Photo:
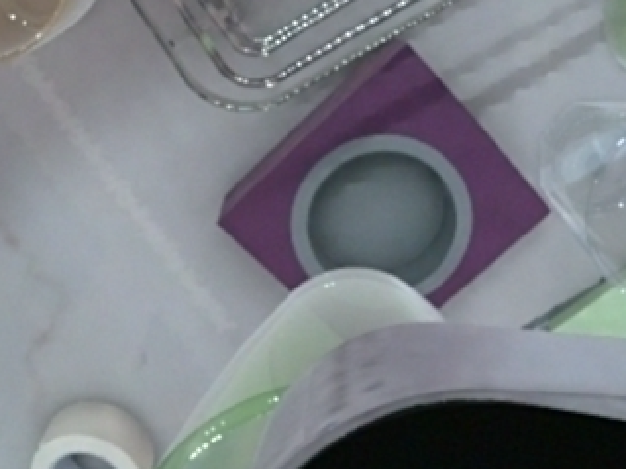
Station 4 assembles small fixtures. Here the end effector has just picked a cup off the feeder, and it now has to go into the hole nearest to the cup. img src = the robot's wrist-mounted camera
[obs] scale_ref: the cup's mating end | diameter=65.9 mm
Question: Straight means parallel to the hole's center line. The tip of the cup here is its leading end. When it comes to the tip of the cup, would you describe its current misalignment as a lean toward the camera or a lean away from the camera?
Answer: Away
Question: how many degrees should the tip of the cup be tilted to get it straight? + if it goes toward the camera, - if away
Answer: +11°
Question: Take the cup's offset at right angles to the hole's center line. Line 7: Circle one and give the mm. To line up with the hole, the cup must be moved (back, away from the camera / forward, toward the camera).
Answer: Forward, toward the camera, 13.1 mm
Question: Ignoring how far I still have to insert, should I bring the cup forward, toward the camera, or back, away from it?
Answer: I should bring it forward.
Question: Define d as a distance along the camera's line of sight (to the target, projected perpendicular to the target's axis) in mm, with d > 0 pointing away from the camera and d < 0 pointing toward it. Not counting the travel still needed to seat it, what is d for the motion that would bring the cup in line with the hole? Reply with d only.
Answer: -13.1
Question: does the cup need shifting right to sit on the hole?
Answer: yes
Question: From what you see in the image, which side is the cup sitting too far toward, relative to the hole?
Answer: The left
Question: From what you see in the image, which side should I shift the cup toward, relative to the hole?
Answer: The right
